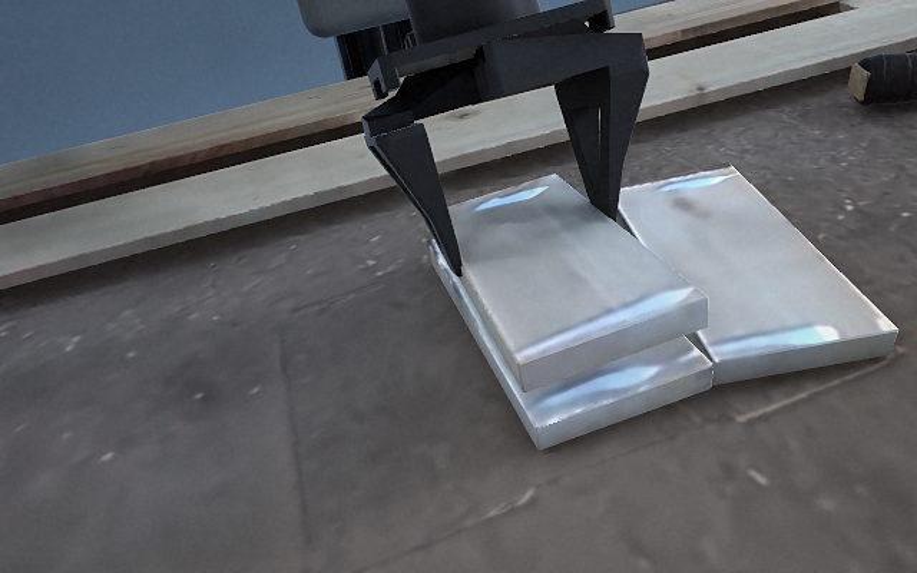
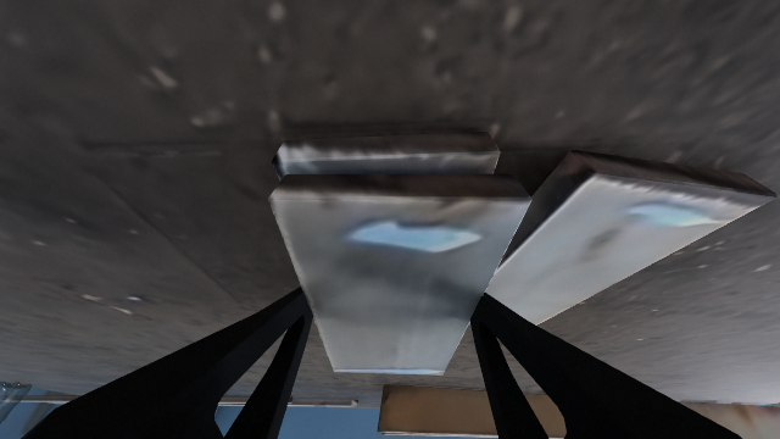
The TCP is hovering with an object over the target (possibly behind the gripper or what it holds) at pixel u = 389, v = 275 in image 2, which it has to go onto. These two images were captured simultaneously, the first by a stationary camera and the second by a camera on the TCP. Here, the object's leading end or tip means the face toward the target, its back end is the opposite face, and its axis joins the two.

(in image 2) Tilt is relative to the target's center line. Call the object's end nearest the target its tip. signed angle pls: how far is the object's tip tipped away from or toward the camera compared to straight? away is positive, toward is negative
+6.7°
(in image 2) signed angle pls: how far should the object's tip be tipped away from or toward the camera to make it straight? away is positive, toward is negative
-6.7°
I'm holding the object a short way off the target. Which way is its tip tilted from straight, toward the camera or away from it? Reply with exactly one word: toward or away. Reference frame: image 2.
away
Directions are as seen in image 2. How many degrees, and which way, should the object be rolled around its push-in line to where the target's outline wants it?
3.2° counterclockwise.
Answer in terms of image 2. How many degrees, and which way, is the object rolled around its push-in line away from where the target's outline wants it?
3.2° clockwise.
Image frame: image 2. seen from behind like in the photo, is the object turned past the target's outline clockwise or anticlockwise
clockwise
